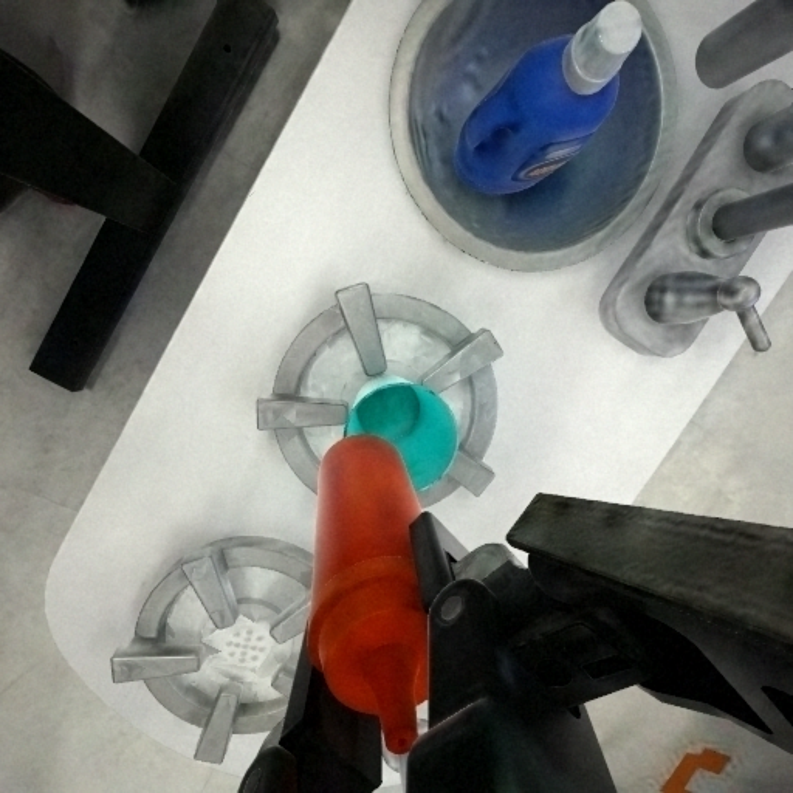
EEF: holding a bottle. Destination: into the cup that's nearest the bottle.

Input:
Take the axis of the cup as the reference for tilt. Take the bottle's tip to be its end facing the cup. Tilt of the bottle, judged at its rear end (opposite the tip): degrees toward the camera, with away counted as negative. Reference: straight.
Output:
-4°
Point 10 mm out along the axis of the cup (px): [404, 447]
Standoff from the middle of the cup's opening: 1.7 mm
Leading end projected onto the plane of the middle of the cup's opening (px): [362, 472]
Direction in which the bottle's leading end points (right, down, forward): [-0.12, -0.23, 0.96]
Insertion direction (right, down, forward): [-0.10, -0.17, 0.98]
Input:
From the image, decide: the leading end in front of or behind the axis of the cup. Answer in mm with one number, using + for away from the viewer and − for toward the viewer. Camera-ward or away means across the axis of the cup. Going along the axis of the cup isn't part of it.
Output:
+9.6
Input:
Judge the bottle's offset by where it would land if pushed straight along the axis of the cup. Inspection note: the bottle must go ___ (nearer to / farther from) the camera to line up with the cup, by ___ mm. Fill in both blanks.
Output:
Nearer to, 9.6 mm
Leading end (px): [362, 473]
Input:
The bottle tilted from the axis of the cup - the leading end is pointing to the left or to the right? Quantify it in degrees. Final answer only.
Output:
Left, 1 degree
